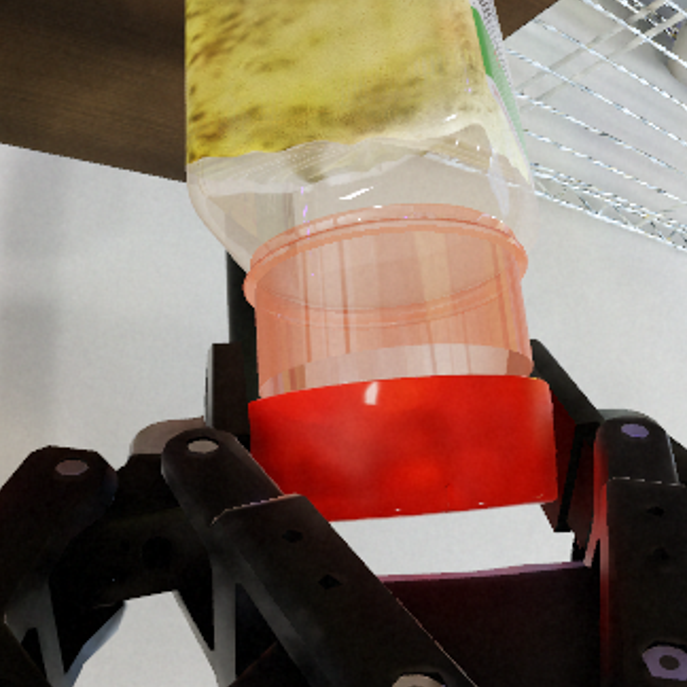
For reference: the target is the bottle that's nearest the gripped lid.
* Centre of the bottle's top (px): (387, 286)
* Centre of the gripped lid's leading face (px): (393, 402)
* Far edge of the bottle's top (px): (391, 330)
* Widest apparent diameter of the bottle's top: 285 px
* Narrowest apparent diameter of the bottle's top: 101 px
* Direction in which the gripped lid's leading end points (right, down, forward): [-0.05, -0.96, 0.26]
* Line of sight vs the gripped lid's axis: 83°
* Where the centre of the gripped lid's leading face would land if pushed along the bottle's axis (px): (382, 291)
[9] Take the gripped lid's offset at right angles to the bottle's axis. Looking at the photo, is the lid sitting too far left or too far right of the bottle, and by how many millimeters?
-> Too far left, 1 mm
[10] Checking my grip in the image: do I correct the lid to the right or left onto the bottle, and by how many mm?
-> Right, 1 mm
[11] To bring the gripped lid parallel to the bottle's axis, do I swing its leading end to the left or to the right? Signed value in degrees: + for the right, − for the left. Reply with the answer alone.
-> -1
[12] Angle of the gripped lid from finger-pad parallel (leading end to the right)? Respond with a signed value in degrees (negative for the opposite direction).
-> -2
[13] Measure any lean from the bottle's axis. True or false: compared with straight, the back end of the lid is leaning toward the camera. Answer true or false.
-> false
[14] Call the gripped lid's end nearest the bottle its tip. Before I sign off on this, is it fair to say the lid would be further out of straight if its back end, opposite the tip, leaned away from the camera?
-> Yes
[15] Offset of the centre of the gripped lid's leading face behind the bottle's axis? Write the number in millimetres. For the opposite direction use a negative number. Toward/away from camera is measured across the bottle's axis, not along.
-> 2
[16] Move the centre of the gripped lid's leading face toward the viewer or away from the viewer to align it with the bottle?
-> Toward
